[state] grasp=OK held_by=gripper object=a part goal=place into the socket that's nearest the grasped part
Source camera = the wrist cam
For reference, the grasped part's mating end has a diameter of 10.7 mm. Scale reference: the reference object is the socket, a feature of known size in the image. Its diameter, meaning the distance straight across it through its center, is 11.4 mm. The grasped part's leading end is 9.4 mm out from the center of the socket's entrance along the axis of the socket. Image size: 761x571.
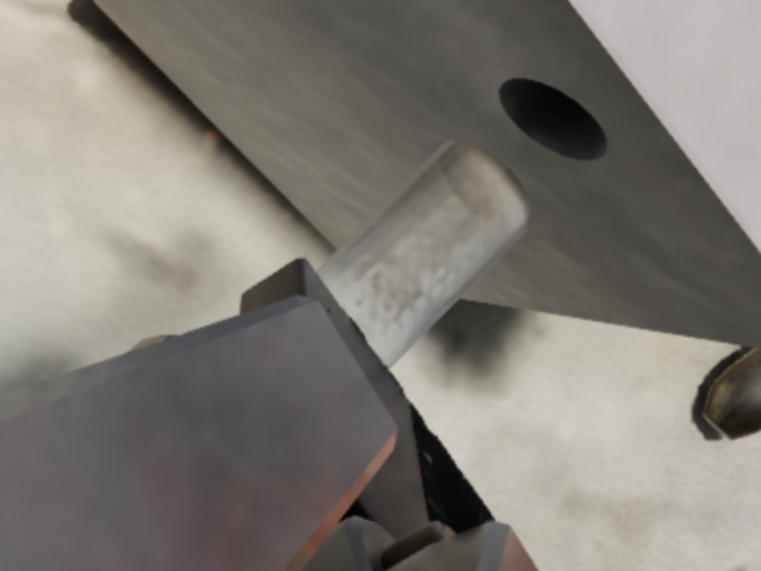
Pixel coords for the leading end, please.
(485, 186)
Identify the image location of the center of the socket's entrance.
(552, 120)
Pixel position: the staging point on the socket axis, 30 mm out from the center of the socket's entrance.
(377, 381)
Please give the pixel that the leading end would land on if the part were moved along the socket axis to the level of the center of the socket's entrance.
(538, 108)
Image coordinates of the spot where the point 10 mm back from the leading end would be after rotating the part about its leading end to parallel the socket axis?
(427, 273)
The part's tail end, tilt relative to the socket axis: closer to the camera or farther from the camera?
closer
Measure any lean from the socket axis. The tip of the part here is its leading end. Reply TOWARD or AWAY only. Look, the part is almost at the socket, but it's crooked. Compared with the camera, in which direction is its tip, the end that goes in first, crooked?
AWAY
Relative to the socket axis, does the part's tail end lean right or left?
left
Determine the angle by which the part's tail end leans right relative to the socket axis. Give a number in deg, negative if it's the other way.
-10
